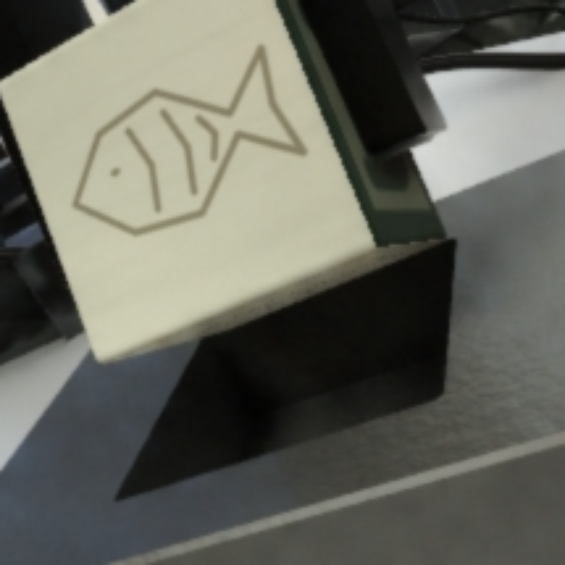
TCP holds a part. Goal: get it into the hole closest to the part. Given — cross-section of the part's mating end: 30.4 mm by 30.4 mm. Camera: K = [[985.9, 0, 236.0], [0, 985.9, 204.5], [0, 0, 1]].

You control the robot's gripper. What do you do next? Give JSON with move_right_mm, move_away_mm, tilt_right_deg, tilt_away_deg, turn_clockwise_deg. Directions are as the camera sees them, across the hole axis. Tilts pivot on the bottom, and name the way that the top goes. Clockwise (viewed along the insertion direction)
{"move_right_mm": -1.9, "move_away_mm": 0.2, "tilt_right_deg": -7, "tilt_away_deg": -22, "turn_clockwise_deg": 0}

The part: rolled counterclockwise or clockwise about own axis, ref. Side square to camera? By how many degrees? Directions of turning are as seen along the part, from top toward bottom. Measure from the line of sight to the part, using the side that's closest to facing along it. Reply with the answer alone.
Clockwise, 21 degrees

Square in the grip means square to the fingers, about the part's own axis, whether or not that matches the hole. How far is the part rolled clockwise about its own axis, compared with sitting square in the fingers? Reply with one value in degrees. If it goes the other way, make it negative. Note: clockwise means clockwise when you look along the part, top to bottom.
2

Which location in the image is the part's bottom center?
x=287, y=298

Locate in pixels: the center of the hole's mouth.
x=299, y=357

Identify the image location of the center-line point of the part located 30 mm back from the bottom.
x=186, y=40

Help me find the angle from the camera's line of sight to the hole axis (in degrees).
68 degrees

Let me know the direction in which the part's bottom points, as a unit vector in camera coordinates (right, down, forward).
[0.36, 0.92, -0.16]

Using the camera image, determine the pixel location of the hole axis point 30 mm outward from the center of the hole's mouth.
x=162, y=109

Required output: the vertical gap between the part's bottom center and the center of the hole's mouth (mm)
7 mm

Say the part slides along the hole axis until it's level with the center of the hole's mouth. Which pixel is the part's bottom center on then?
x=315, y=349

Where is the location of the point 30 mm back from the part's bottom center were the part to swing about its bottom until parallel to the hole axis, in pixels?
x=147, y=40

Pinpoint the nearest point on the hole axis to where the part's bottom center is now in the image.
x=271, y=306
